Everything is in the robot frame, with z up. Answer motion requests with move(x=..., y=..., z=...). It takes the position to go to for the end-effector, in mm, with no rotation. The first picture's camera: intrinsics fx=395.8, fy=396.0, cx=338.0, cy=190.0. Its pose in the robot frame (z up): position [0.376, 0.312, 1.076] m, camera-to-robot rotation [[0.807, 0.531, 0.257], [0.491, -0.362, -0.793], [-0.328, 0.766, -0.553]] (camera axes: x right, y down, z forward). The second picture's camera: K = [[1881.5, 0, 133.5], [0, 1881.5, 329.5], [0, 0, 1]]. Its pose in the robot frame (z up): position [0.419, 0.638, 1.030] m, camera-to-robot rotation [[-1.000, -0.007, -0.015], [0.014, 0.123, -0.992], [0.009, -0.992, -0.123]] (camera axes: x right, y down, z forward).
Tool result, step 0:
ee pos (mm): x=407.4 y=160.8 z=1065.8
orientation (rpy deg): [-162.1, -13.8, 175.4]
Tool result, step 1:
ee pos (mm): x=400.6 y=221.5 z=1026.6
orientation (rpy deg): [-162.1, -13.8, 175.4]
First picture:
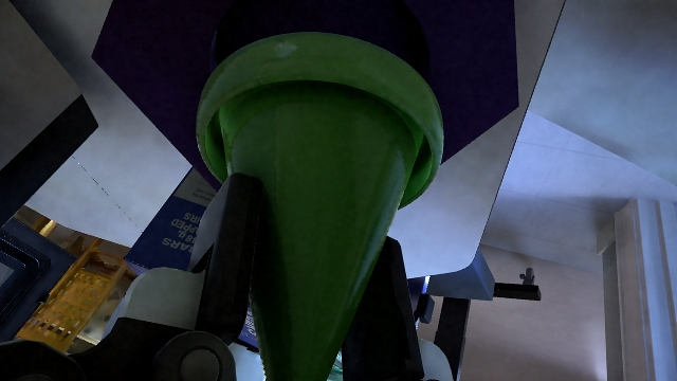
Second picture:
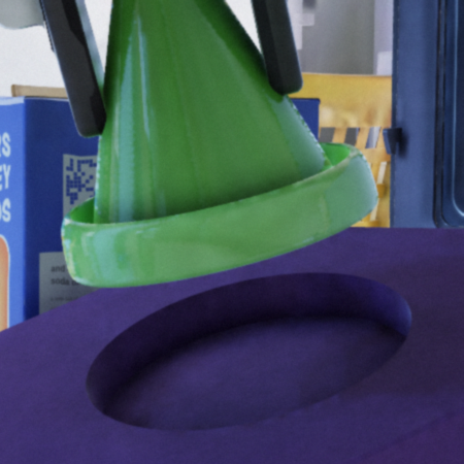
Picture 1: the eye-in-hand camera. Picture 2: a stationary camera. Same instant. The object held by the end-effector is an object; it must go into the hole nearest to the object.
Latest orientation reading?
[-162.1, -13.8, 175.4]

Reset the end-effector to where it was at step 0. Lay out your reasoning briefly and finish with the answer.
Now at x=400.6 y=221.5 z=1026.6
Move by x=6.8 y=-60.7 z=39.2
x: 400.6 + 6.8 = 407.4
y: 221.5 - 60.7 = 160.8
z: 1026.6 + 39.2 = 1065.8
Final answer: move(x=407.4, y=160.8, z=1065.8)

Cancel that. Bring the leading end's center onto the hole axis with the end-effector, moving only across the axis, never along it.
move(x=401.5, y=220.5, z=1026.7)

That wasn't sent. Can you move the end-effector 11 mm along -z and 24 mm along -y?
move(x=400.6, y=197.5, z=1015.6)
